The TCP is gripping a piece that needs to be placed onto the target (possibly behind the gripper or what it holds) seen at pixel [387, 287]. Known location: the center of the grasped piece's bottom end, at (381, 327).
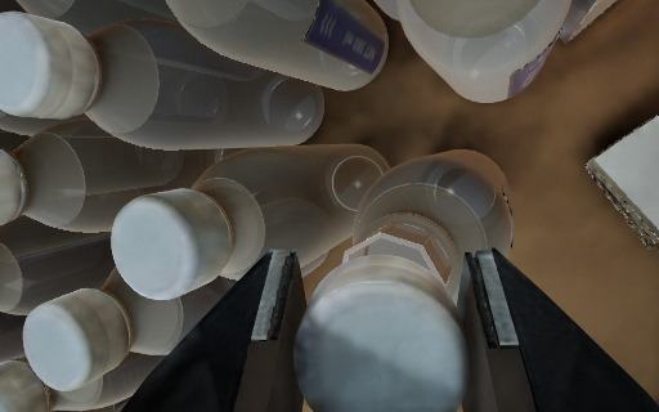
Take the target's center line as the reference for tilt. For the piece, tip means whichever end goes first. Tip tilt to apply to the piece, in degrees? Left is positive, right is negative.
-14°

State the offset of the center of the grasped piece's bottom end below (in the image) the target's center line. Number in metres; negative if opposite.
0.0044

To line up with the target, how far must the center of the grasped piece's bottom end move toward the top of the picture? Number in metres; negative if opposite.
0.0044

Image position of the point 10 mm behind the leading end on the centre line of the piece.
(380, 348)

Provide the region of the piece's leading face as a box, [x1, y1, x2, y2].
[306, 253, 458, 397]

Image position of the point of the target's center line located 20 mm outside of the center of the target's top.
(364, 318)

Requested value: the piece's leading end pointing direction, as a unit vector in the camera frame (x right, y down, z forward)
[0.13, -0.14, 0.98]

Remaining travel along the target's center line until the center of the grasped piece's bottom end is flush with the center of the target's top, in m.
0.0130 m

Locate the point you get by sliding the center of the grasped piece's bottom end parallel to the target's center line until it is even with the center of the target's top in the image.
(394, 305)

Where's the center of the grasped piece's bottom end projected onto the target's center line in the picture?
(373, 306)

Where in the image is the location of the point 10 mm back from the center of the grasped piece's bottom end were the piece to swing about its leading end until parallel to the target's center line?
(368, 347)
